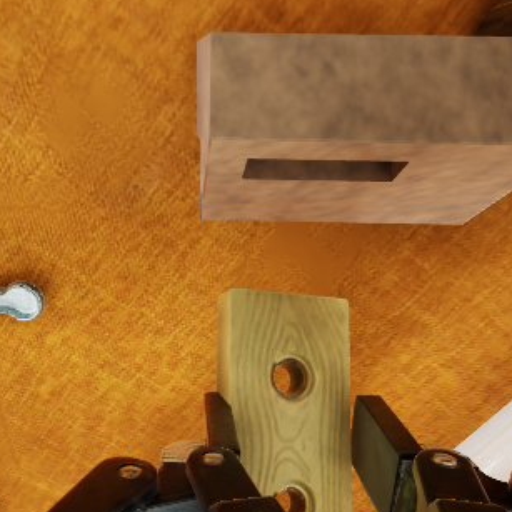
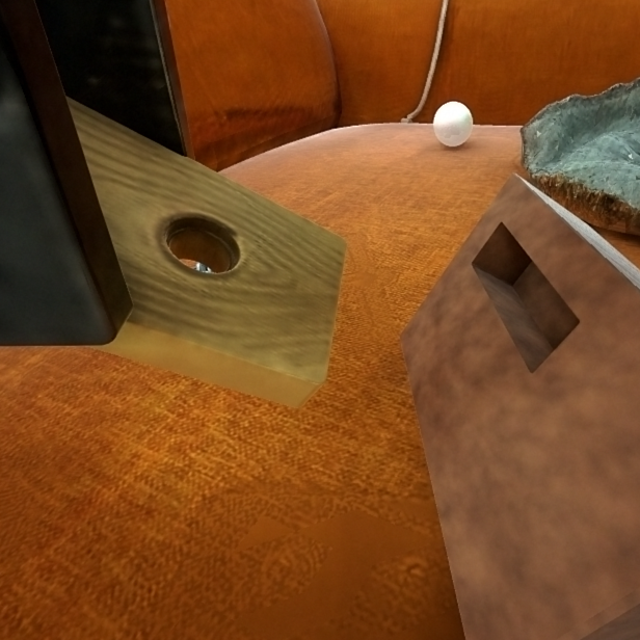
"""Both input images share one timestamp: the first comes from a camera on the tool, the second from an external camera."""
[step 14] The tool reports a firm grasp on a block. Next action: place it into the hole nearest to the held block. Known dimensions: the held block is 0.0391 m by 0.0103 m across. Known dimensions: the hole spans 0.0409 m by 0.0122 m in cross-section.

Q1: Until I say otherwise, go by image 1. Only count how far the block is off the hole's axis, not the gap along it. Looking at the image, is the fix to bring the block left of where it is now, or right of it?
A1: The fix is to bring it right.
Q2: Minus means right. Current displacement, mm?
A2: 10.7 mm
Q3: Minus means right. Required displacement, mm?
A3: -10.7 mm
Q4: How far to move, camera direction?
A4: 24.0 mm toward the camera.
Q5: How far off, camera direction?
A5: 24.0 mm too far from the camera.
